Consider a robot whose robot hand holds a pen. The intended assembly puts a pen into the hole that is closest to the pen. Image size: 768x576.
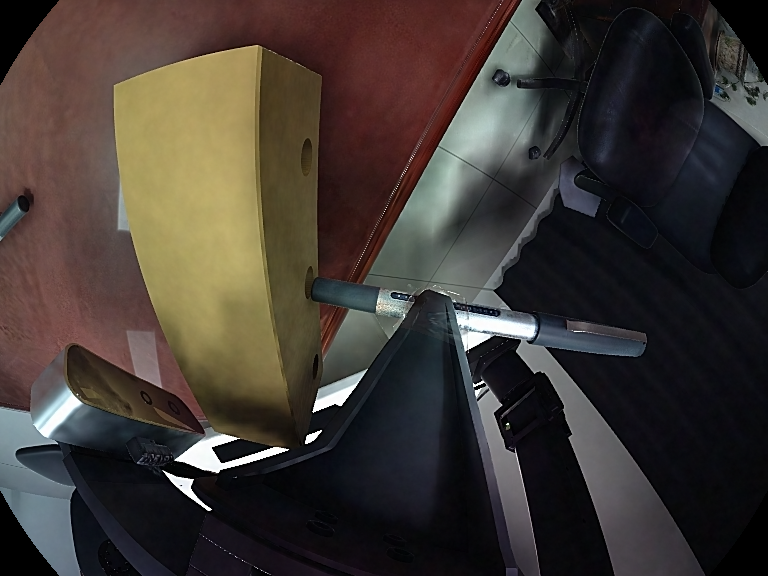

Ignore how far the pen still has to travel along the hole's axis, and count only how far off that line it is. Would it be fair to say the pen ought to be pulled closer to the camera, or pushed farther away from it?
pulled

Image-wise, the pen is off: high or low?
Low

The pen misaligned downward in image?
Yes

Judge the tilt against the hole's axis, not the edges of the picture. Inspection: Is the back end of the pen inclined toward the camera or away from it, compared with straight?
The back end is inclined 3° toward the camera.

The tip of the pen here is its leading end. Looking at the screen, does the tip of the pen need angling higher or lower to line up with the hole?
Lower
